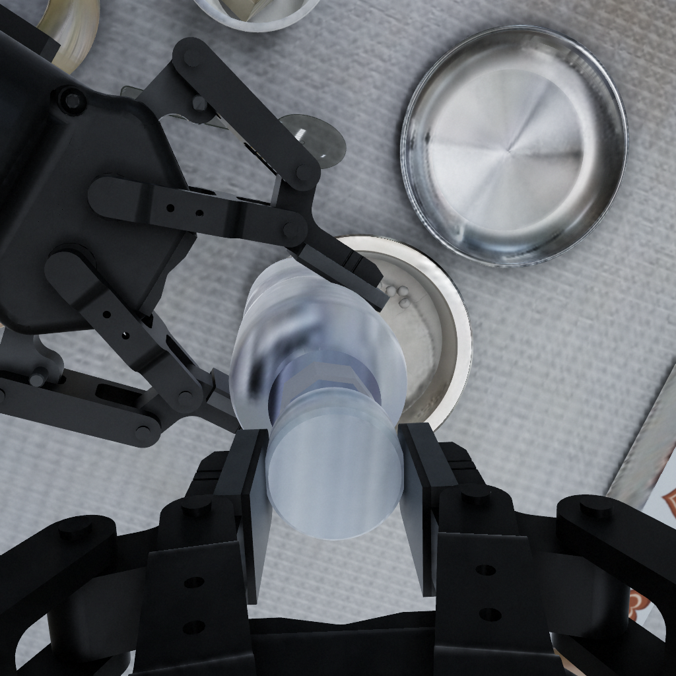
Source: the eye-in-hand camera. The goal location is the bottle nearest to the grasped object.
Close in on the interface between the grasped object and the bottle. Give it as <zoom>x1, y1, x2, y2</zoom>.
<zoom>250, 360, 510, 620</zoom>
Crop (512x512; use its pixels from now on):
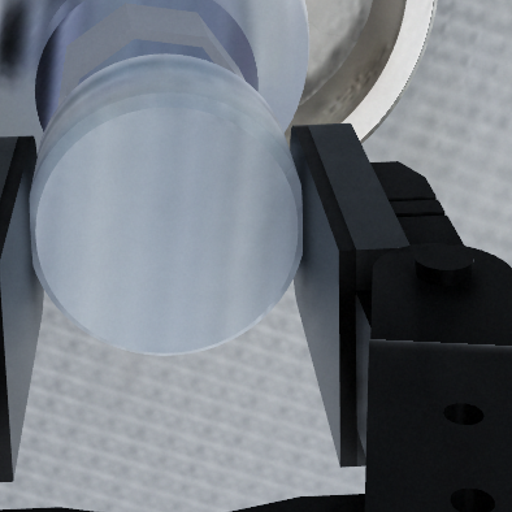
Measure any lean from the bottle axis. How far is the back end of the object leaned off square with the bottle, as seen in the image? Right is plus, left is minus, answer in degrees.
-4°
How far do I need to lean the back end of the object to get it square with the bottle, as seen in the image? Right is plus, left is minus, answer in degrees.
4°
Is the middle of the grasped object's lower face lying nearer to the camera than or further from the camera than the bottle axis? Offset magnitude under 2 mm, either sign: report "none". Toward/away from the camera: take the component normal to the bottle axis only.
further
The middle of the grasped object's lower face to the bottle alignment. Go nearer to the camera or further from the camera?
nearer
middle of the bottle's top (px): [155, 121]
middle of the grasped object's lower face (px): [163, 177]
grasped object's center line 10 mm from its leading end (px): [165, 209]
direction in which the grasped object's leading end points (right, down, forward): [-0.03, -0.21, 0.98]
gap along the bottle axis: 11.4 mm
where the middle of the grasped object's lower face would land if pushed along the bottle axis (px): [156, 145]
